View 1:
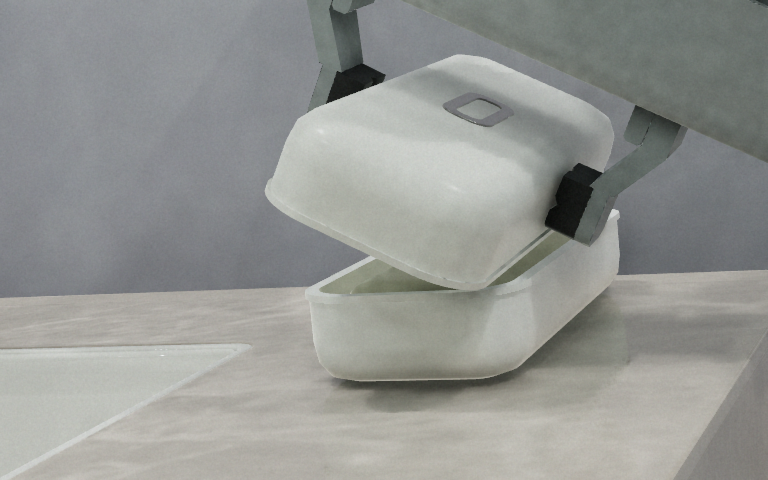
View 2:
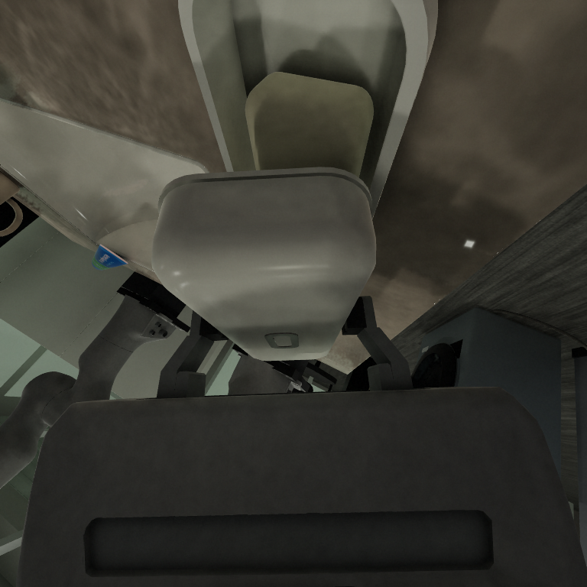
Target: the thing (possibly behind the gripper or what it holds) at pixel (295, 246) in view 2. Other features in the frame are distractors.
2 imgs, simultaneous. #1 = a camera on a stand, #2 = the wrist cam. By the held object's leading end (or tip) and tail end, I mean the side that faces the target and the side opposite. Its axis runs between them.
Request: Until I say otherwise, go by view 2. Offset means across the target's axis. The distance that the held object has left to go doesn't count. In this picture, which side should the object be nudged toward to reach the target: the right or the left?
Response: It should be nudged toward the left.

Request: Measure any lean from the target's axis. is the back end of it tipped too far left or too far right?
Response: right

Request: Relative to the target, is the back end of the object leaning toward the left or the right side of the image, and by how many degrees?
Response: Toward the right side, 27.1 degrees

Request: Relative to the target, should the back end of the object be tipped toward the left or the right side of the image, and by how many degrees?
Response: Toward the left side, 27.1 degrees

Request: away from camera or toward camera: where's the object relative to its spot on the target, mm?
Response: away from camera, 16 mm
